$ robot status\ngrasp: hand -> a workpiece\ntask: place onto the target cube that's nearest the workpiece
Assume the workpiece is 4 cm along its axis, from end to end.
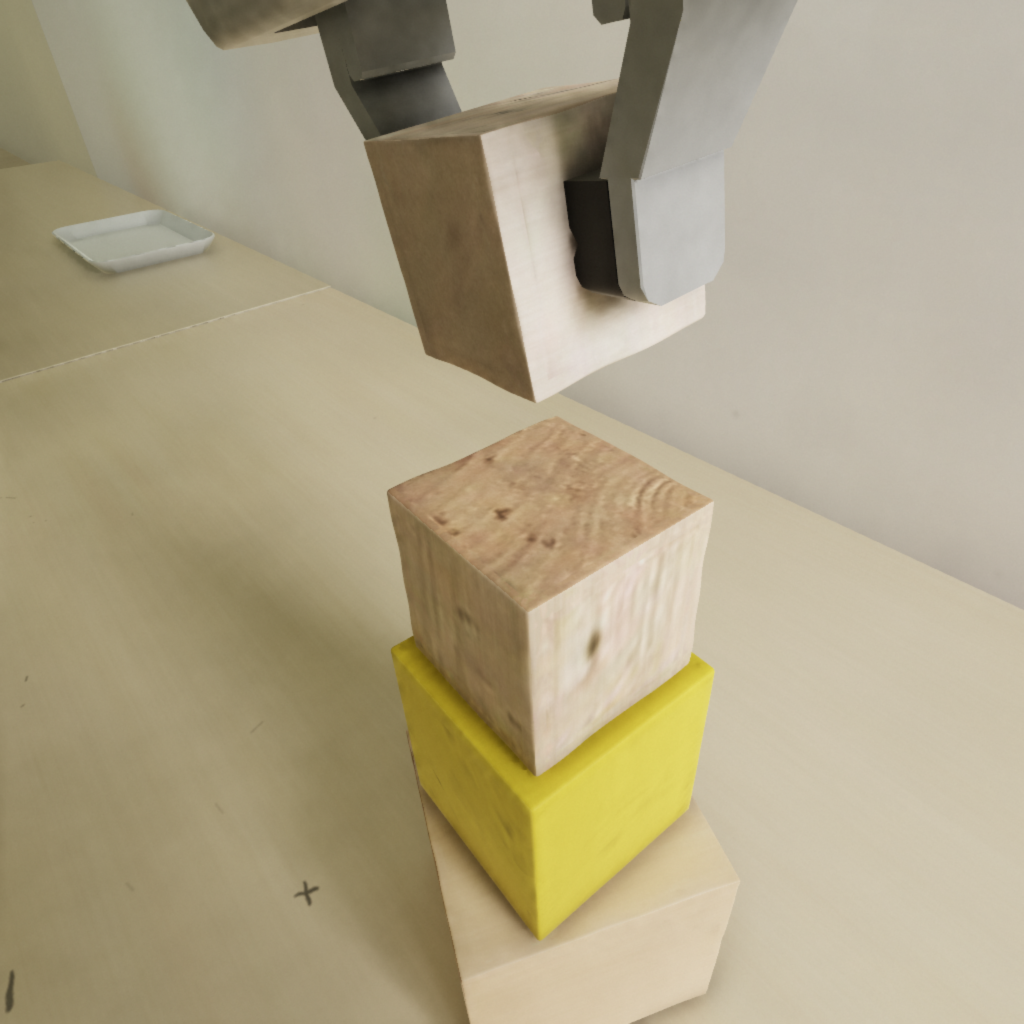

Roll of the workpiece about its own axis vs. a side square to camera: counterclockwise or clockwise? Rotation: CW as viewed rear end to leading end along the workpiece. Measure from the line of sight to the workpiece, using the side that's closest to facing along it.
Counterclockwise
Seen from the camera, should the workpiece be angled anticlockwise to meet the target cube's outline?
Yes
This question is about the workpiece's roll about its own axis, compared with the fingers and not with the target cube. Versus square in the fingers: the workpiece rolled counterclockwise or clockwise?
Clockwise
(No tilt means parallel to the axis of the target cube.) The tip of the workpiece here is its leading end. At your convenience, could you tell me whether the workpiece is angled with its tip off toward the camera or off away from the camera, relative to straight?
Toward
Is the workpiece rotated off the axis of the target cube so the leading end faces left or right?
Right
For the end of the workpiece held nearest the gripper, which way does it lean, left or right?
left
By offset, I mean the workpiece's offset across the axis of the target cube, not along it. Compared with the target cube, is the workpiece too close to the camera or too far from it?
Too far
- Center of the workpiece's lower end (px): [559, 337]
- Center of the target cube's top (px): [545, 494]
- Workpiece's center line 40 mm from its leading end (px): [518, 106]
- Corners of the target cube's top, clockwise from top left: [383, 489], [557, 412], [717, 499], [527, 613]
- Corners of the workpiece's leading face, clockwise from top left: [425, 354], [575, 288], [708, 318], [536, 405]
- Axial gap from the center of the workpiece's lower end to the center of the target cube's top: 31 mm
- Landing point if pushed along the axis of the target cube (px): [560, 469]
